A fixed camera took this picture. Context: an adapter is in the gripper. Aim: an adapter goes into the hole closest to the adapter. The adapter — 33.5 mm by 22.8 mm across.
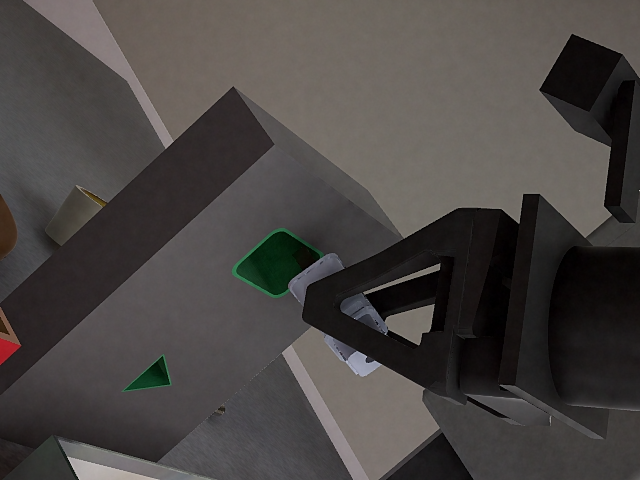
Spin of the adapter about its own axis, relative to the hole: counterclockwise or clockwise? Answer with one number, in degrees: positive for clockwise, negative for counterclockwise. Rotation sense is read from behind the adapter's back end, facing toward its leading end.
+11
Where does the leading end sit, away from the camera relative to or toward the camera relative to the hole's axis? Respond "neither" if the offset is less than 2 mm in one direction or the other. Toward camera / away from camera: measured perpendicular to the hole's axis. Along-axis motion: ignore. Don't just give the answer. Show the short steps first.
Leading end at (303, 257), hole at (278, 264)
Gap along the axis ≈ 4.2 mm
Pushed straight in, it lands at (298, 249)
Its miss has a component of 0.5 px toward the camera
Scale that way ≈ 1.37 px/mm
Offset = 0.5 / 1.37 = 0.4 mm
=> neither
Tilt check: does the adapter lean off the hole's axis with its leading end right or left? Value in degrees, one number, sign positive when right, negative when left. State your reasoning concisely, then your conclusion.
Leading end at (303, 257)
10 mm back along its center line: (315, 274)
If it were straight, that would be at (315, 274)
The difference has a component of 0.1 px right
At about 2.52 px/mm, that's 0.1 / 2.52 = 0.0 mm
Its back end leans asin(0.0 / 10) = 0° that way
=> 0
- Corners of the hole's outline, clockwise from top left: (231, 271), (279, 228), (324, 257), (278, 297)
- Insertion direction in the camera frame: [-0.48, -0.68, 0.55]
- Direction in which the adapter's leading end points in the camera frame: [-0.49, -0.69, 0.54]
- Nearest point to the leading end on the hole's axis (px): (283, 271)
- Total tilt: 1°
